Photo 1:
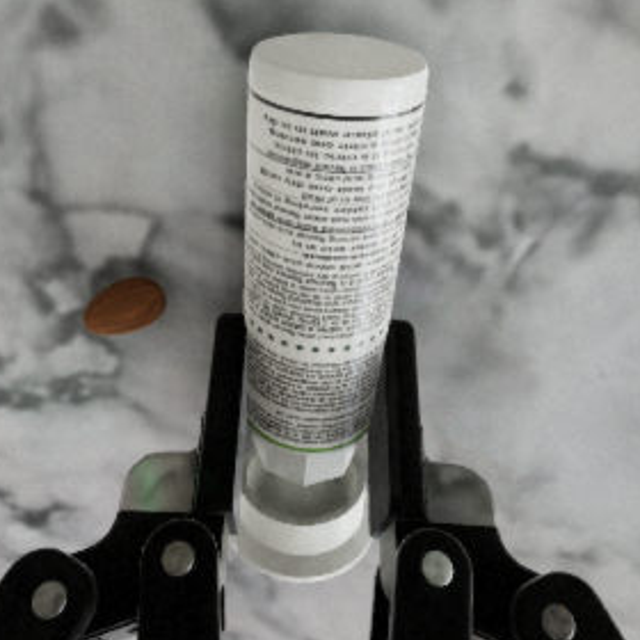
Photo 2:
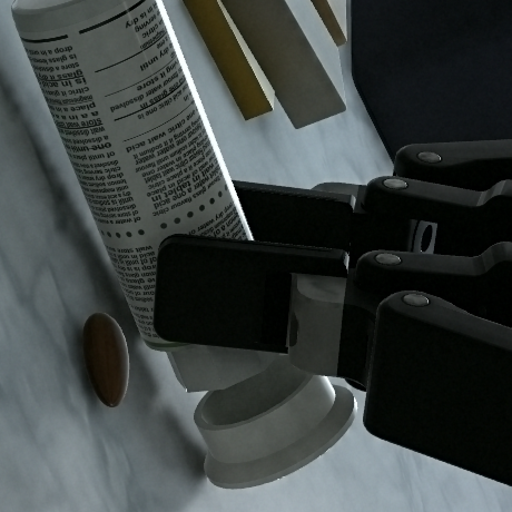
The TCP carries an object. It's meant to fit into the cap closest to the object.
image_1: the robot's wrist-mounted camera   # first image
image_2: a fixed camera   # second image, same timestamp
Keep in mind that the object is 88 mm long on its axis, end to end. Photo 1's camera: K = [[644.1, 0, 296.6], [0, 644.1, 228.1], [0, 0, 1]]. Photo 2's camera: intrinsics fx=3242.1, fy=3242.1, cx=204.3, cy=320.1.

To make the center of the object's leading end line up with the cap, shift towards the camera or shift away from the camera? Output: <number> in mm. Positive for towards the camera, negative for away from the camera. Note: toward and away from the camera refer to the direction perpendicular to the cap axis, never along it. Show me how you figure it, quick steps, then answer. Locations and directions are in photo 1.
Photo 1: leading end at [304, 442], cap at [302, 474]
Photo 2: leading end at [230, 364], cap at [255, 389]
Let g be the gap along the axis, d the offset away from photo 1's camera, and s the offset to the right in photo 1
s ≈ 0.3 mm
In photo 1 it looks 6.7 mm out along the axis: 0.71 g + 0.7 d = 6.7
In photo 2 it looks -2.0 mm across the axis (right is positive): -0.95 d + 0.31 s = -2.0
Solving: g = 7.3 mm, d = 2.2 mm
Answer: 2.2
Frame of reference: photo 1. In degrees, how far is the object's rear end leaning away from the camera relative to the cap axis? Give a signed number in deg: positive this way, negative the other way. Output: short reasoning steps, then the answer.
If it were straight, the object would be seen about 48° from end-on
It's seen about 42° from end-on
Its rear end leans 48 - 42 = 6° towards the camera, so its leading end points away from the camera
Answer: -6
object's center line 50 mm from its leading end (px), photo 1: [321, 255]
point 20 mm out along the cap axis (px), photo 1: [304, 403]
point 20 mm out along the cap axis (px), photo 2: [212, 310]
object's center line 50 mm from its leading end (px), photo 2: [145, 151]
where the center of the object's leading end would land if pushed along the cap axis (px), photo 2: [245, 392]
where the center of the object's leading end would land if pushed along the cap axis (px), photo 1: [303, 467]
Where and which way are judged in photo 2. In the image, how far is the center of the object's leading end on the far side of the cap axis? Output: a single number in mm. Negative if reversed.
1.0
